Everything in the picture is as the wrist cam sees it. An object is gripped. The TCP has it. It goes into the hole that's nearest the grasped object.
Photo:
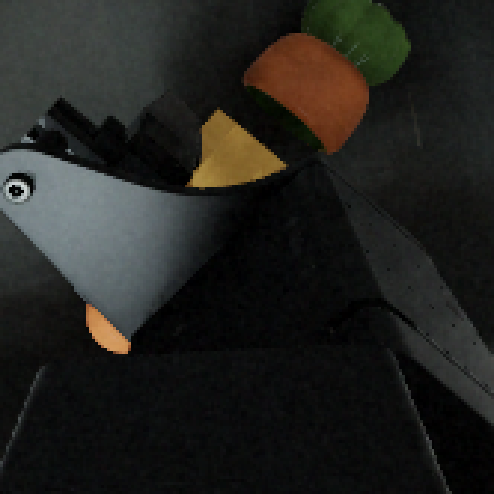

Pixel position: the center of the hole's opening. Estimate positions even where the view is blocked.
(285, 118)
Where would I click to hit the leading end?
(261, 144)
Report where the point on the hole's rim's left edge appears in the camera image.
(246, 86)
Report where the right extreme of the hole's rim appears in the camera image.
(325, 150)
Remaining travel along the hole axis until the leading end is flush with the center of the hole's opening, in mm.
12.4 mm
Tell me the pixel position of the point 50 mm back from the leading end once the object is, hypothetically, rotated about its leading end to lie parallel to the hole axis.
(140, 292)
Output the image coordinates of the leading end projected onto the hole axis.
(259, 149)
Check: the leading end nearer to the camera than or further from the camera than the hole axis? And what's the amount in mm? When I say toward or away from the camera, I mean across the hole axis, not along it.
Unclear from this view: somewhere between 33.0 mm nearer and 10.0 mm nearer. A closer look or another angle would help.
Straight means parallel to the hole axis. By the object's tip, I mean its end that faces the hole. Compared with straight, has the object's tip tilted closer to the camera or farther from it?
Closer to the camera.
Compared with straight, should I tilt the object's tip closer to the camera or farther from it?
Farther from the camera.
